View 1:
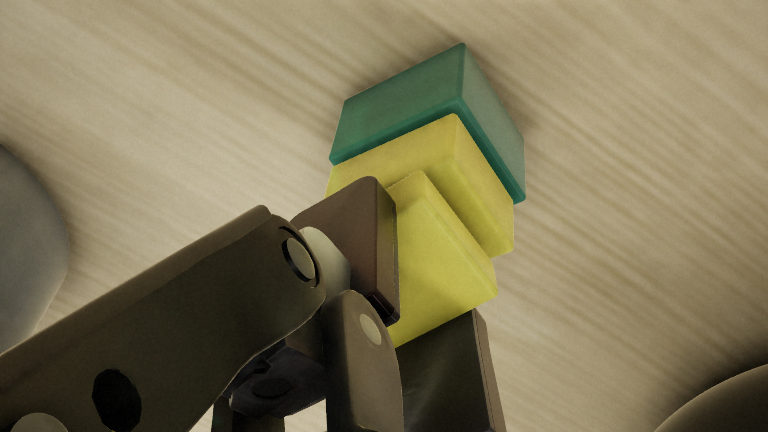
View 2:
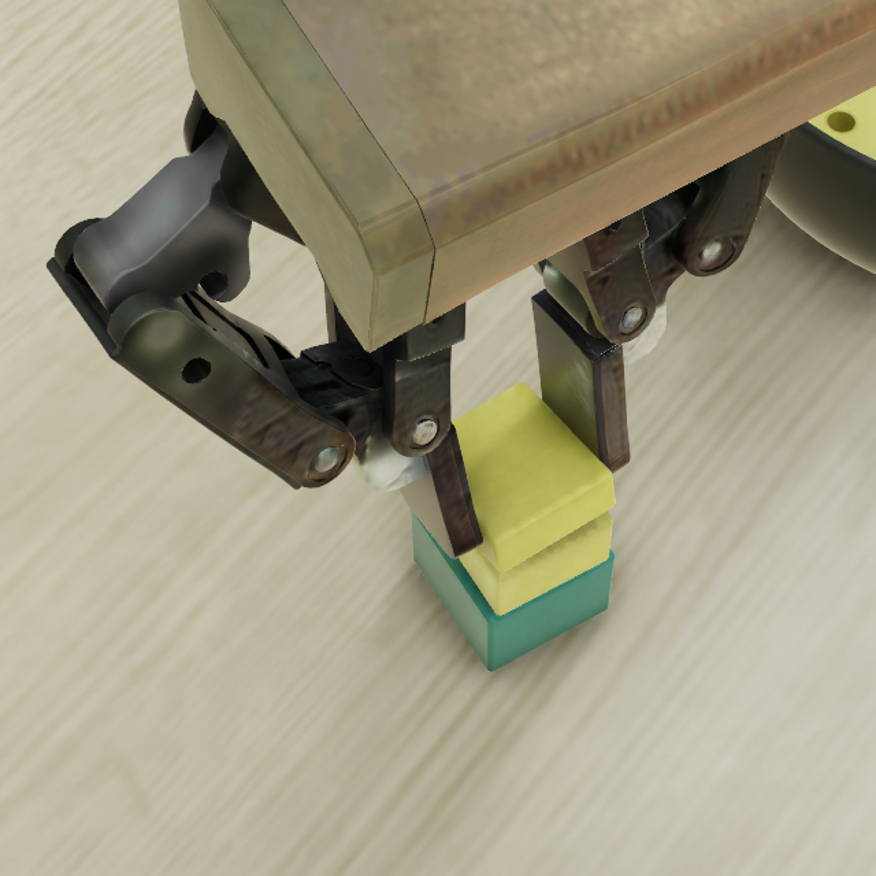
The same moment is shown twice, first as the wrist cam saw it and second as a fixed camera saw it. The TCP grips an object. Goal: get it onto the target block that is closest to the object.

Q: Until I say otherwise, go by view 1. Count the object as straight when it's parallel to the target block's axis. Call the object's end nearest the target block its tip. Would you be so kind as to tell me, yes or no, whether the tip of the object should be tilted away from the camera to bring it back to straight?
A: No
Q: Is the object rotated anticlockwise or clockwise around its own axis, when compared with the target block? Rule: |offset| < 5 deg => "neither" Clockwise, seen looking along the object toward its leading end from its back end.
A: neither
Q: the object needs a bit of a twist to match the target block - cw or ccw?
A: cw
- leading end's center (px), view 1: x=391, y=253
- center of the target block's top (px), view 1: x=416, y=233
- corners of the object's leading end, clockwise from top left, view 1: x=287, y=244, x=420, y=166, x=494, y=262, x=366, y=329
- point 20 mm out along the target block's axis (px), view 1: x=408, y=304
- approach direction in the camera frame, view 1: [0.11, -0.66, 0.74]
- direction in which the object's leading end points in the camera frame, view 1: [-0.01, -0.55, 0.83]
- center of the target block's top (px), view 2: x=516, y=490
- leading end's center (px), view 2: x=515, y=492
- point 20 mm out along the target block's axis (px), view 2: x=518, y=437
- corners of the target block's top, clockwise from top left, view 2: x=418, y=463, x=533, y=406, x=616, y=519, x=498, y=580
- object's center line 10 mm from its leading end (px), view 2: x=509, y=460
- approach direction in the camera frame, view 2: [0.02, 0.55, 0.83]
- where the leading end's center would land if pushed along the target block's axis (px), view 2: x=515, y=509
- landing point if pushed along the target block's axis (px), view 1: x=395, y=231
